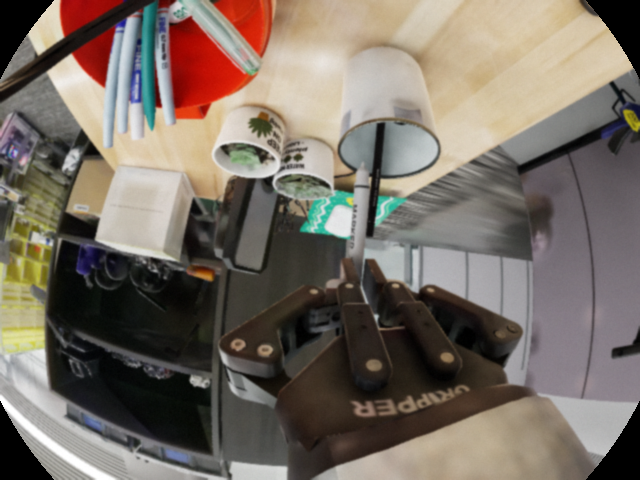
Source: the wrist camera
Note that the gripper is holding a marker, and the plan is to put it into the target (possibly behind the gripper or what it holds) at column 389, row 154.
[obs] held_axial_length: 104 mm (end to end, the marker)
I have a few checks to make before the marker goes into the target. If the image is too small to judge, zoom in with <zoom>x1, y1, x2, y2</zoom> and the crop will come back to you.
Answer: <zoom>230, 0, 520, 290</zoom>
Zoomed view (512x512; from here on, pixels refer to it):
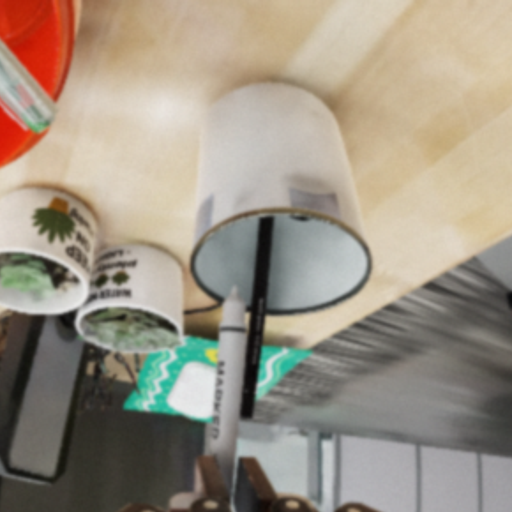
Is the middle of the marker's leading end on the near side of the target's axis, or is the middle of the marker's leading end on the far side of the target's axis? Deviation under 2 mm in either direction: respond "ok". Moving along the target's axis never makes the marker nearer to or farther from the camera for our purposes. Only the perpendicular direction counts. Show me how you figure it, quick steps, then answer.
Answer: Leading end at [235, 285], target at [281, 273]
Gap along the axis ≈ 9.2 mm
Pushed straight in, it lands at [235, 266]
Its miss has a component of 7.2 px to the near side
Scale that way ≈ 1.42 px/mm
Offset = 7.2 / 1.42 = 5.1 mm
Answer: Near side
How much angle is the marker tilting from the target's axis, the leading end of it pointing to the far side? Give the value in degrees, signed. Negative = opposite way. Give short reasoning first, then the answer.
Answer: If it were straight, the marker would be seen about 57° from end-on
It's seen about 78° from end-on
Its tail end leans 78 - 57 = 21° to the far side, so its leading end points to the near side
Answer: -21
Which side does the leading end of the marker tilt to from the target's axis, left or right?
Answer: Right
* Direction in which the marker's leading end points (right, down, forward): [0.06, -0.99, -0.12]
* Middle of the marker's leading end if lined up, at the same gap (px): [282, 292]
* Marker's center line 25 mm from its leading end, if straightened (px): [234, 343]
